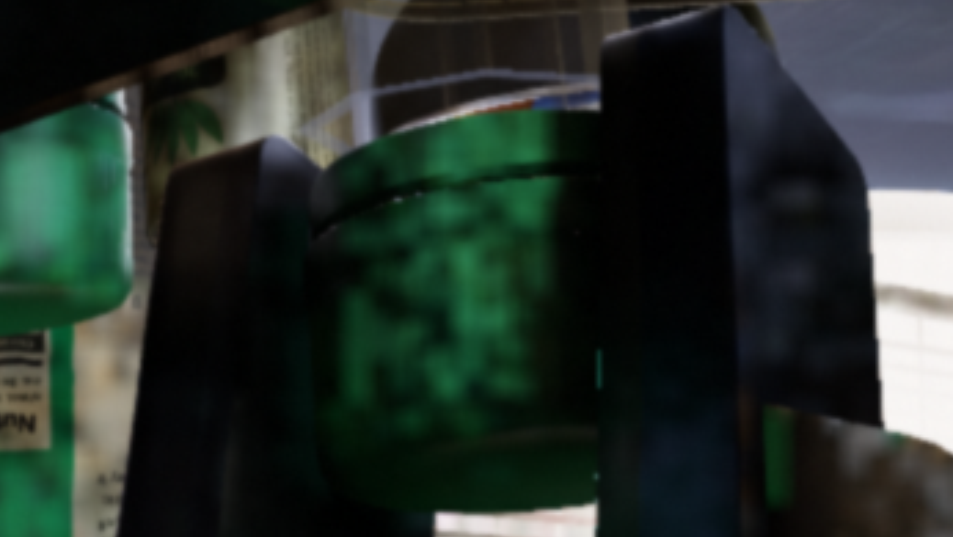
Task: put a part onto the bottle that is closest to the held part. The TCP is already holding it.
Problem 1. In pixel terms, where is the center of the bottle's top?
(467, 119)
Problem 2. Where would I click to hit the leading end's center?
(514, 185)
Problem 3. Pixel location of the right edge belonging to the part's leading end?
(719, 168)
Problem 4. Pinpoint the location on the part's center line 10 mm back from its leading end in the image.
(527, 345)
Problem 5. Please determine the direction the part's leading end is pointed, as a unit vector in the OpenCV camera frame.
[-0.08, -0.91, 0.40]
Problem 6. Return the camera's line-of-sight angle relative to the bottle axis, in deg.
75
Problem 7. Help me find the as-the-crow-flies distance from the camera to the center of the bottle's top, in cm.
12.3 cm
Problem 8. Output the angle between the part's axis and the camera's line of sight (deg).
70
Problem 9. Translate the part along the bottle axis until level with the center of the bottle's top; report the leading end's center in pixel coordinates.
(508, 122)
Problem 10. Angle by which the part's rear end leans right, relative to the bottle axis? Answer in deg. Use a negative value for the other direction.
-1
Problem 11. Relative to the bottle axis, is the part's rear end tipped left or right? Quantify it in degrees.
1° left
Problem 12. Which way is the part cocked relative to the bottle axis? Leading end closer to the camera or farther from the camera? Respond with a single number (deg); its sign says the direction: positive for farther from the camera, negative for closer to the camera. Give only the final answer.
7
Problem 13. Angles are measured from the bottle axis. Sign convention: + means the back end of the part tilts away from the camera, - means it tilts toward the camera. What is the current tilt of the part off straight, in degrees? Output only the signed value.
-7
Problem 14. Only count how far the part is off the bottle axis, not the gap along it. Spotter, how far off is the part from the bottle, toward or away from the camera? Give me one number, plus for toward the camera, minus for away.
-1.7 mm
